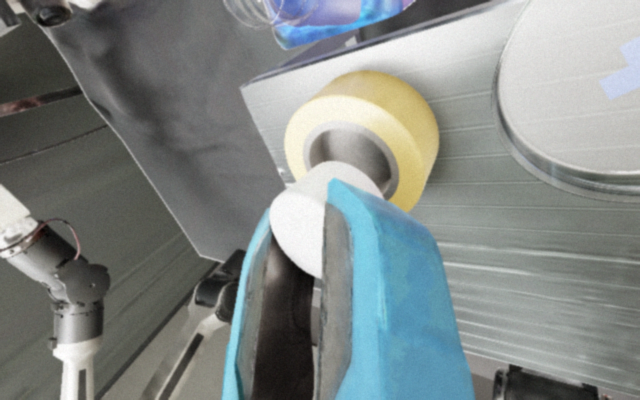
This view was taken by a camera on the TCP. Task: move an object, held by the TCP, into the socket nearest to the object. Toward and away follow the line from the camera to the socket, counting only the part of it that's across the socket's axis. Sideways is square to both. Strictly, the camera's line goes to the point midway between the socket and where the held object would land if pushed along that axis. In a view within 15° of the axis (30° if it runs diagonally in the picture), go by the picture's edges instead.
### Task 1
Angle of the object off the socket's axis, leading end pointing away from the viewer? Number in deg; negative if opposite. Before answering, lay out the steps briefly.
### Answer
If it were straight, the object would be seen about 48° from end-on
It's seen about 46° from end-on
Its tail end leans 48 - 46 = 2° toward the viewer, so its leading end points away from the viewer
Answer: 2

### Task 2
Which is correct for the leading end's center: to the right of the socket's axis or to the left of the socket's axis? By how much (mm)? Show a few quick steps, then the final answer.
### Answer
Leading end at (344, 205), socket at (348, 168)
Gap along the axis ≈ 26.1 mm
Pushed straight in, it lands at (366, 170)
Its miss has a component of 16.7 px to the right
Scale that way ≈ 2.09 px/mm
Offset = 16.7 / 2.09 = 8.0 mm
Answer: right, 8.0 mm

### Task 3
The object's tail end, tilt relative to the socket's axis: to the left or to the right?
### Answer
left

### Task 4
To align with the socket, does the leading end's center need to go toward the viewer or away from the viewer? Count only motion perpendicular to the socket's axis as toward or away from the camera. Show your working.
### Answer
Leading end at (344, 205), socket at (348, 168)
Gap along the axis ≈ 26.1 mm
Pushed straight in, it lands at (366, 170)
Its miss has a component of 8.2 px toward the viewer
Scale that way ≈ 1.58 px/mm
Offset = 8.2 / 1.58 = 5.2 mm
Answer: away
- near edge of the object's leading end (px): (366, 174)
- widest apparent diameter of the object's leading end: 98 px
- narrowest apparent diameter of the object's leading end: 67 px
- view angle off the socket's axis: 42 deg
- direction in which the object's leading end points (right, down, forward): [0.58, -0.48, 0.66]
